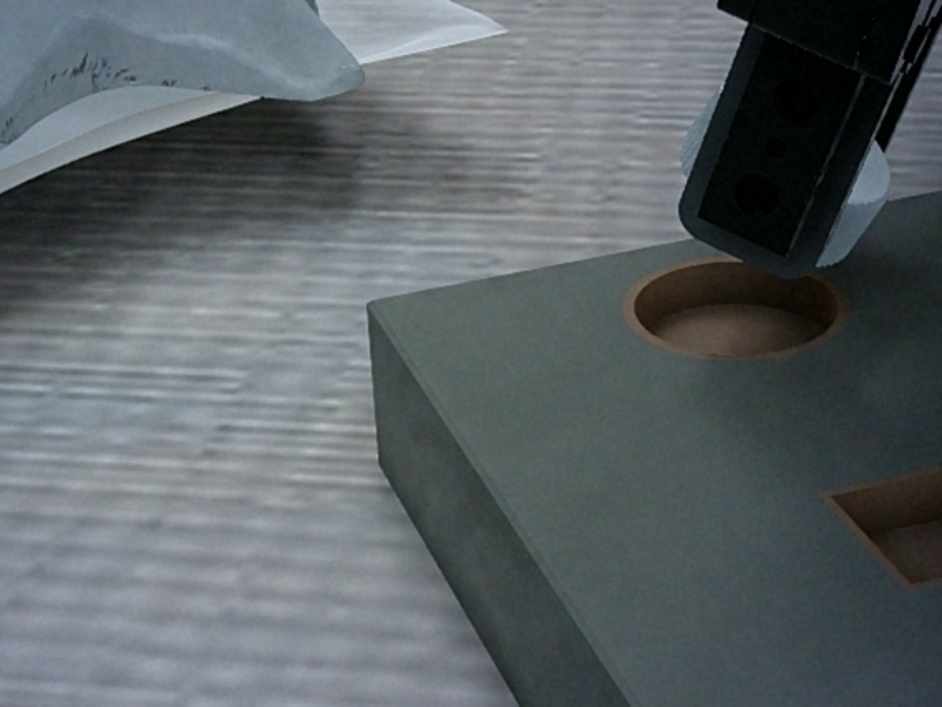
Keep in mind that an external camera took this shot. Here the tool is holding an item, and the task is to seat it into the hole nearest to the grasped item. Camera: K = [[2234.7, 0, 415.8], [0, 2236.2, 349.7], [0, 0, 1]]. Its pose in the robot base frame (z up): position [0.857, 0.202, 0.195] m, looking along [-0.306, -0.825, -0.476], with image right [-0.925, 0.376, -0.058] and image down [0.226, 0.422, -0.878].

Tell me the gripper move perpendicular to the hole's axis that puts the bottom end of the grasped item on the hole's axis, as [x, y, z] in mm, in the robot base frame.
[6.6, 2.8, 0.0]
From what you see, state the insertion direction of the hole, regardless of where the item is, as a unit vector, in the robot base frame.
[0.00, 0.00, -1.00]
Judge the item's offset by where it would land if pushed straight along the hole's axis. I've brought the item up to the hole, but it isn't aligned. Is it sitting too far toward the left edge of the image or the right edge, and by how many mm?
The right edge, 4.4 mm
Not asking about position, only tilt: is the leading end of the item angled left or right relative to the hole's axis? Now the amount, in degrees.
31° left
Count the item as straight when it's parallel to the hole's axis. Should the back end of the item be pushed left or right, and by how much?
Left, 31°
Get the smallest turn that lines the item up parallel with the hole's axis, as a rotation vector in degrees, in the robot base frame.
[24, 22, 0]
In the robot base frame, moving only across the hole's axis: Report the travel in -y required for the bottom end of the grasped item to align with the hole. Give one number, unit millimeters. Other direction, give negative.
-2.8
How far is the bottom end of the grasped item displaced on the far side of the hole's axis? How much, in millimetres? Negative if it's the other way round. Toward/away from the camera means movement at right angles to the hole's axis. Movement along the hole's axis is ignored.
5.7
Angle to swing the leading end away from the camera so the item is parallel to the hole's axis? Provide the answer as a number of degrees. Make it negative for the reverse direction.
-10
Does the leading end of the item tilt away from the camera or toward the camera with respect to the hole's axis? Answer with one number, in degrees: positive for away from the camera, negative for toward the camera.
10
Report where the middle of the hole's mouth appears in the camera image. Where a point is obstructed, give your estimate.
[735, 306]
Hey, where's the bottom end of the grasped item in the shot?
[765, 195]
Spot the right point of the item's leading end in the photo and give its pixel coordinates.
[850, 237]
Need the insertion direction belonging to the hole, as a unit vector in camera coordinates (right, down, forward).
[0.06, 0.88, 0.48]
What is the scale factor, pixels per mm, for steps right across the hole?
6.4
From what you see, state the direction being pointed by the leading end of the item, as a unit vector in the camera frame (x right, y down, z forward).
[-0.44, 0.66, 0.61]
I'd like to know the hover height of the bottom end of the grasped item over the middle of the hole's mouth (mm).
16.5
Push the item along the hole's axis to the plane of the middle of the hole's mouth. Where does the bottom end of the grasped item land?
[763, 290]
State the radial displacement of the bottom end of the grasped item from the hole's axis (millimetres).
7.2
